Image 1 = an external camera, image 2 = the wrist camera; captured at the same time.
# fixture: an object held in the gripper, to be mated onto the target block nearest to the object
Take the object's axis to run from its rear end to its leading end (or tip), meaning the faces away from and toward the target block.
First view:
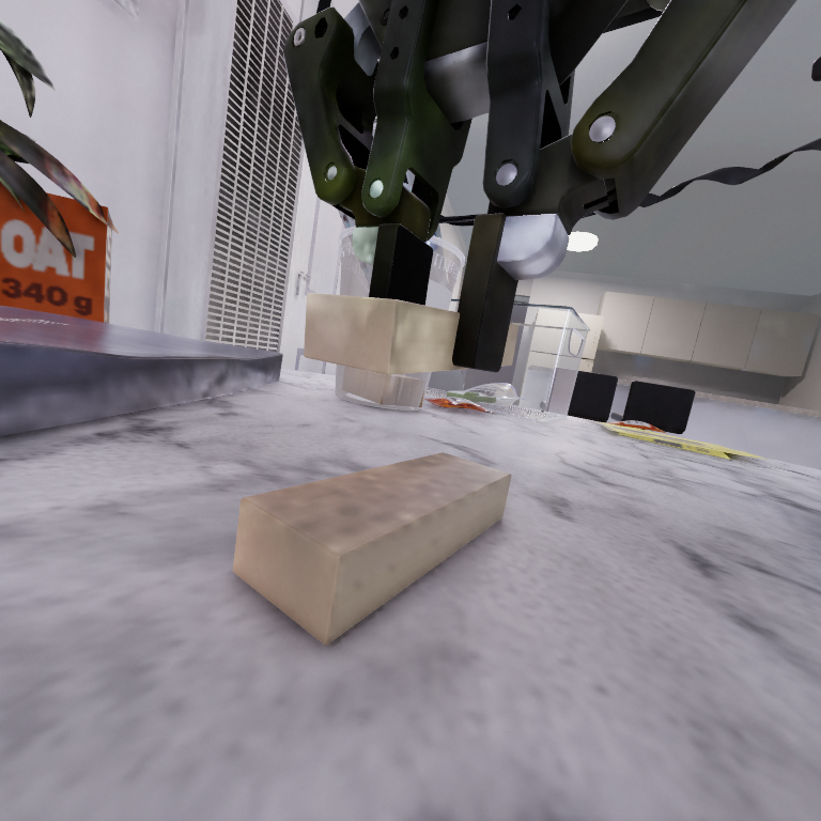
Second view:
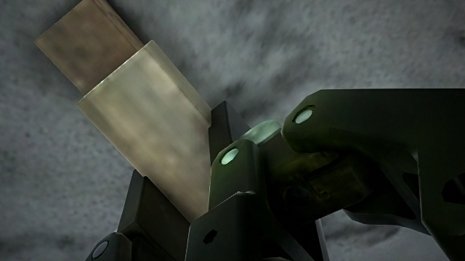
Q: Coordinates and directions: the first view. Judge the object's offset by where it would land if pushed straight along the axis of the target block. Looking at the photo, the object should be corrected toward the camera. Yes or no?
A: Yes
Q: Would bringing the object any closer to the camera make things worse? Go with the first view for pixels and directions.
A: No
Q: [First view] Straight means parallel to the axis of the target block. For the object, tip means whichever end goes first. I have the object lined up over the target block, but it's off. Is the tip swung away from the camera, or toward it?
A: Away from the camera.
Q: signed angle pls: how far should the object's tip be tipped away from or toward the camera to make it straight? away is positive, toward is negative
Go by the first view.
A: -5°
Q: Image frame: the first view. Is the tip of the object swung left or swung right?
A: It's swung right.
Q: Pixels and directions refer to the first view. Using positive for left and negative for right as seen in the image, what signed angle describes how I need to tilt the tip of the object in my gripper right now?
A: 3°
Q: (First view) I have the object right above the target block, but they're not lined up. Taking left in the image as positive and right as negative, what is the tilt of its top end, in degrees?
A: 3°
